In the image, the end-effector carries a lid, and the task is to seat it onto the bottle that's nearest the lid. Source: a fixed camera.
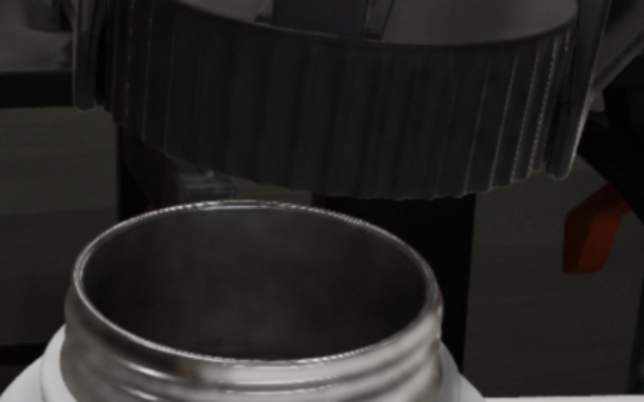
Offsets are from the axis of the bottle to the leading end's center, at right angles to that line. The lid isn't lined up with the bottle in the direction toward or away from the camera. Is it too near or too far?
Too far
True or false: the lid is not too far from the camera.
False
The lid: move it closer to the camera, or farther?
Closer
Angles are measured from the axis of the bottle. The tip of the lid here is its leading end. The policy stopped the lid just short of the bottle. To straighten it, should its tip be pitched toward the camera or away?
Its tip should be pitched away from the camera.
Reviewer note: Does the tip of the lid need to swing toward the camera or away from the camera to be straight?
The tip needs to swing 3° away from the camera.
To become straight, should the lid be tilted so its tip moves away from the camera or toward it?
It should be tilted so its tip moves away from the camera.
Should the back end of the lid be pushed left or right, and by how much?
Left, 4°
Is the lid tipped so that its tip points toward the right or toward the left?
Its tip points toward the left.
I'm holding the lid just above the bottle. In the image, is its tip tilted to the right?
No
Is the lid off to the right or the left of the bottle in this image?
The right
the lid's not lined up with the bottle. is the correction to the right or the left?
to the left
